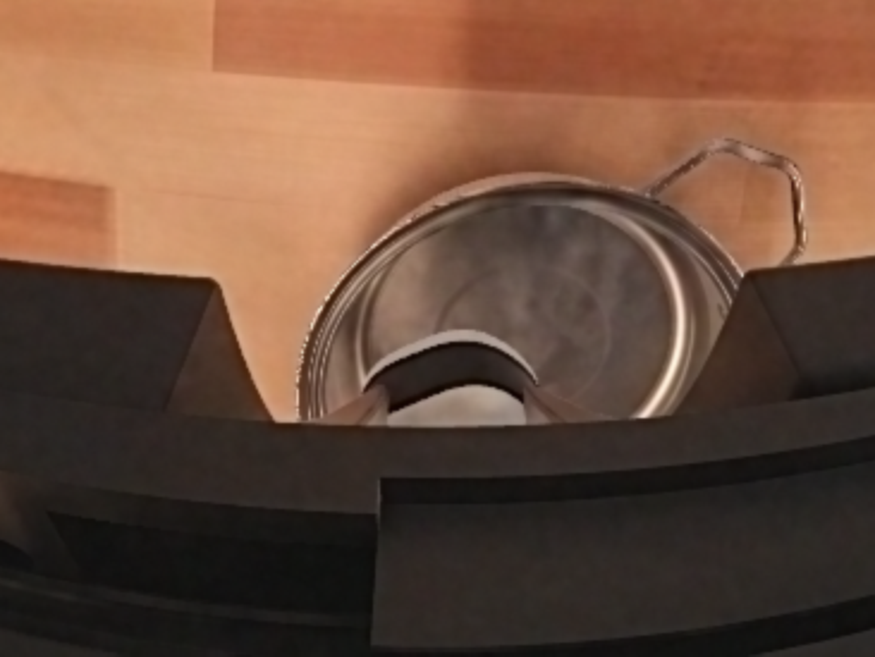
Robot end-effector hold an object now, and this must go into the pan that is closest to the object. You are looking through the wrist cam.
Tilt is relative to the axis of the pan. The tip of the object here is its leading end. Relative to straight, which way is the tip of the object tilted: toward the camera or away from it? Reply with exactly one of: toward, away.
away

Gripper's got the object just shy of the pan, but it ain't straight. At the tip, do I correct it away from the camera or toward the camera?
Toward

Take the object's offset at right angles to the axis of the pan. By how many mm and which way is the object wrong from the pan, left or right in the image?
17.4 mm left

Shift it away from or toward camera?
Away

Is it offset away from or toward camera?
Toward

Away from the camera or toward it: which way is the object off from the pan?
toward
